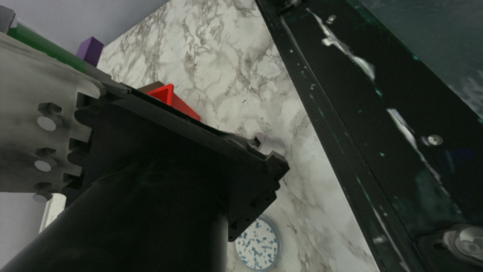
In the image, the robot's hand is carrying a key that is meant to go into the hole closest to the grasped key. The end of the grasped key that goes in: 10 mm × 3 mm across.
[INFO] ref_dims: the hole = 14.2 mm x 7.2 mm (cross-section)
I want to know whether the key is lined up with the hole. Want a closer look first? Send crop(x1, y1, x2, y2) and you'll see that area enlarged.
crop(200, 90, 300, 190)
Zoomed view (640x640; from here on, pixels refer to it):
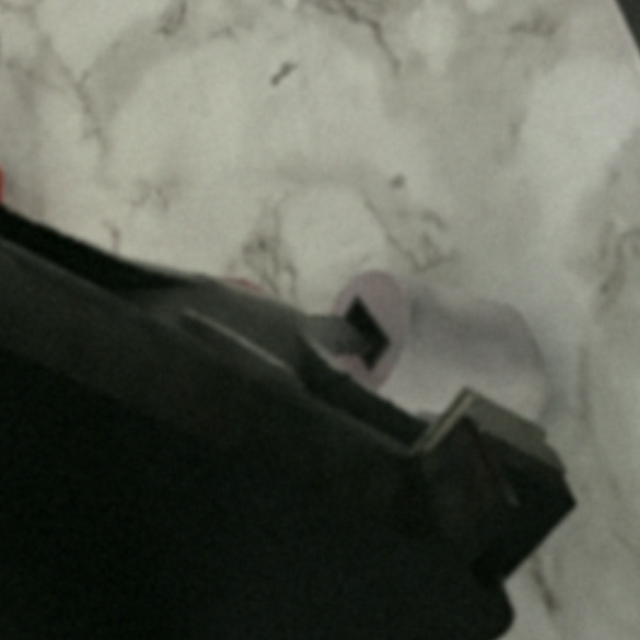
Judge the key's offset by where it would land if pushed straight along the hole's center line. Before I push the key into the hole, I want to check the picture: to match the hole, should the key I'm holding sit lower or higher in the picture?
higher
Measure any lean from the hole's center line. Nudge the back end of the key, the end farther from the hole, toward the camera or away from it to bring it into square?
Away from it
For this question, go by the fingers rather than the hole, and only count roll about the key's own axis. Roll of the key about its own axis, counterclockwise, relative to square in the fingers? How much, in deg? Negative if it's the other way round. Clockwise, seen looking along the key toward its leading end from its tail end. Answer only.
0
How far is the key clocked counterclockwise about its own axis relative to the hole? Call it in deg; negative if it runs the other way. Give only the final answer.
-1
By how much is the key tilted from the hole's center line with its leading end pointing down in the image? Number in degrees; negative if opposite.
-7
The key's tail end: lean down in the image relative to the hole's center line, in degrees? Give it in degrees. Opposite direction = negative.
7
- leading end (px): x=356, y=334
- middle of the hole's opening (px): x=363, y=332
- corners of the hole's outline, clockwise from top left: x=358, y=299, x=387, y=340, x=369, y=367, x=341, y=325
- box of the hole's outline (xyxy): [341, 299, 387, 367]
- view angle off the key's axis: 30°
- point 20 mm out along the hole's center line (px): x=286, y=314
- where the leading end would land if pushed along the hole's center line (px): x=362, y=336
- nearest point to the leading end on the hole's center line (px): x=357, y=331
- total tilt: 23°
